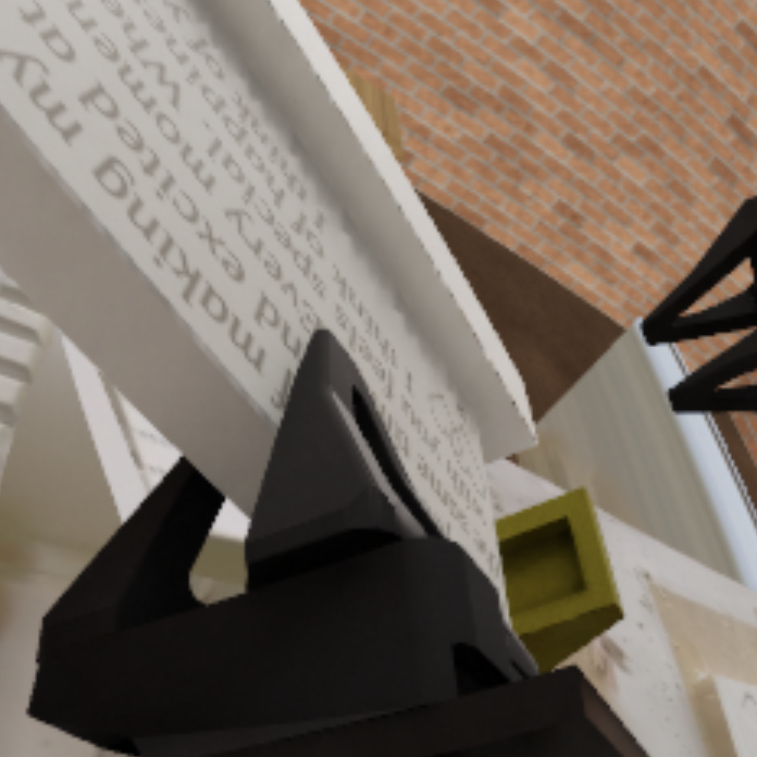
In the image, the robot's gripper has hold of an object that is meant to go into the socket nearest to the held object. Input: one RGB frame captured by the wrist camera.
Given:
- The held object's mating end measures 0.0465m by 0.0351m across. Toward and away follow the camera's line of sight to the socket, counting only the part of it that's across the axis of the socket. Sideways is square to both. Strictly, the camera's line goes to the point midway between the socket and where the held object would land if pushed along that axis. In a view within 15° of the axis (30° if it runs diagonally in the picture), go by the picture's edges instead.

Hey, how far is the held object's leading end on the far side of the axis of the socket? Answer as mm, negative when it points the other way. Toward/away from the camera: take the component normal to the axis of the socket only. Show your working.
Leading end at (476,434), socket at (524,570)
Gap along the axis ≈ 84.3 mm
Pushed straight in, it lands at (546,532)
Its miss has a component of 17.2 px farther from the camera
Scale that way ≈ 1.77 px/mm
Offset = 17.2 / 1.77 = 9.7 mm
=> 9.7
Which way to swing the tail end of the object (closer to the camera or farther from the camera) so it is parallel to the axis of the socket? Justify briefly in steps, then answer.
If it were straight, the object would be seen about 42° from end-on
It's seen about 46° from end-on
Its tail end leans 46 - 42 = 4° farther from the camera, so its leading end points closer to the camera
=> Closer
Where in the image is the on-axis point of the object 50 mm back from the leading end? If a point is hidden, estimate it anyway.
(421,349)
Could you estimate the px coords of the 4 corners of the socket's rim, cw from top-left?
(467,552), (567,515), (586,590), (479,627)
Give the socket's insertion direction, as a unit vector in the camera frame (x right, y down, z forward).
[0.50, 0.56, 0.66]
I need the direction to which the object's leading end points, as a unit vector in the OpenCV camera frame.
[0.48, 0.62, 0.62]
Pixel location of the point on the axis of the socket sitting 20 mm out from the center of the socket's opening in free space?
(509,552)
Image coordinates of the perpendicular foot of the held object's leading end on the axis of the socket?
(449,478)
